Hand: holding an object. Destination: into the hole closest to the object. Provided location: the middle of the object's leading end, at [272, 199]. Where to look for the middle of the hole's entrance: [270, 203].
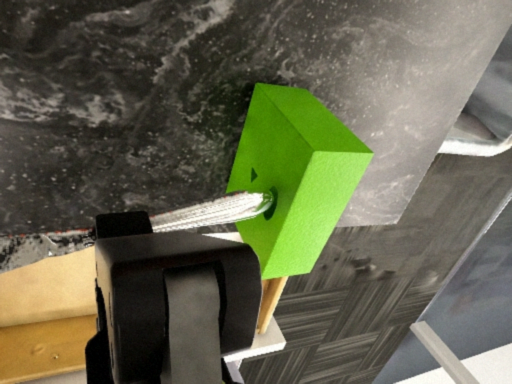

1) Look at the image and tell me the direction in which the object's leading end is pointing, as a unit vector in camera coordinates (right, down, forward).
[0.81, -0.13, 0.57]
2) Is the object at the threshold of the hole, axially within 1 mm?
Yes
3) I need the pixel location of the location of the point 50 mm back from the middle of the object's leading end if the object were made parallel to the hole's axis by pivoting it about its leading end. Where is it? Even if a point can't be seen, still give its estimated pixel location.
[190, 202]
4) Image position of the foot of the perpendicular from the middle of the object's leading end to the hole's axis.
[269, 203]
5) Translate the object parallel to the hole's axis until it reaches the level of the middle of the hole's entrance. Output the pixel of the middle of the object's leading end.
[272, 199]
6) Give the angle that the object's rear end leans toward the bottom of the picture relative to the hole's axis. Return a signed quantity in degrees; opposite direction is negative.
6.7
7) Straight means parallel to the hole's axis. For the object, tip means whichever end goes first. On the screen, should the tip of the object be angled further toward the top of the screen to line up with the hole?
No
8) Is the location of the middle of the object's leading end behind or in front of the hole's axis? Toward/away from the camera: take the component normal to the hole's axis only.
In front
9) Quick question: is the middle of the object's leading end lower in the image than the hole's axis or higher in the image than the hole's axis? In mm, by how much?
Higher, 3 mm
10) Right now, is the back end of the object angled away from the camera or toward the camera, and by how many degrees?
Toward the camera, 8.4 degrees
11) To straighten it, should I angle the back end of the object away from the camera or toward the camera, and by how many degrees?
Away from the camera, 8.4 degrees
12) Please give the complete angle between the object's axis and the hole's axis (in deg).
10.7 deg
